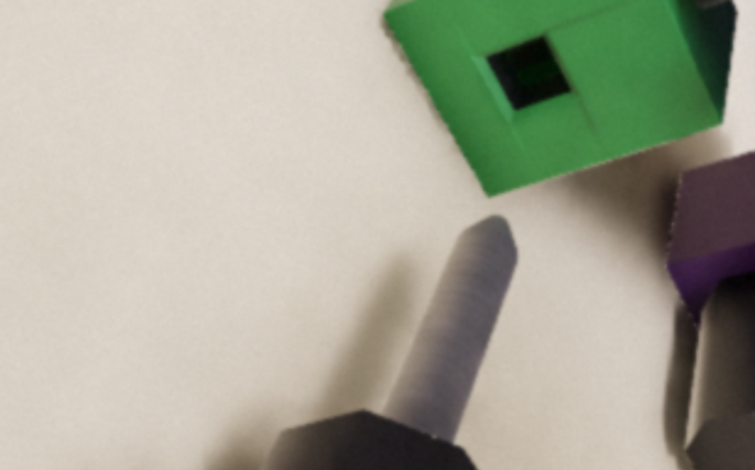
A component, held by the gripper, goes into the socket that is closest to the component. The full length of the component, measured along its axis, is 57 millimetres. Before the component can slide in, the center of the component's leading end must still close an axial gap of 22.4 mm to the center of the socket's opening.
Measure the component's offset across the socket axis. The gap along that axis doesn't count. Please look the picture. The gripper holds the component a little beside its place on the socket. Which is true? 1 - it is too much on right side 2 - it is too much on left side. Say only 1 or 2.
1

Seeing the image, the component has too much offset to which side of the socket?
The right

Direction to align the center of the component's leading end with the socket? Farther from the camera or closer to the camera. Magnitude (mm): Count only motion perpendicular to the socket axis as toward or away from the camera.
0 mm

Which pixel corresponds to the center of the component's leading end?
(497, 223)

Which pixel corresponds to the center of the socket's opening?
(526, 77)

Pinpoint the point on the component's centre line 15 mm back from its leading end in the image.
(448, 345)

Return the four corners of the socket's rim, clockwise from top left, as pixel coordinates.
(482, 61), (541, 37), (571, 93), (513, 115)

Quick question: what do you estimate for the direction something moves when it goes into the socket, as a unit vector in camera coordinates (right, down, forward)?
[0.25, -0.56, 0.79]

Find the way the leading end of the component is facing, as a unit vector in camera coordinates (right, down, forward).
[0.25, -0.55, 0.80]

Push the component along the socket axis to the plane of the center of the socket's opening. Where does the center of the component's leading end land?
(551, 88)

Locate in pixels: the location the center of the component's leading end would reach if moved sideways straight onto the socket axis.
(468, 210)

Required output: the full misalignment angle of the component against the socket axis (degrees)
1
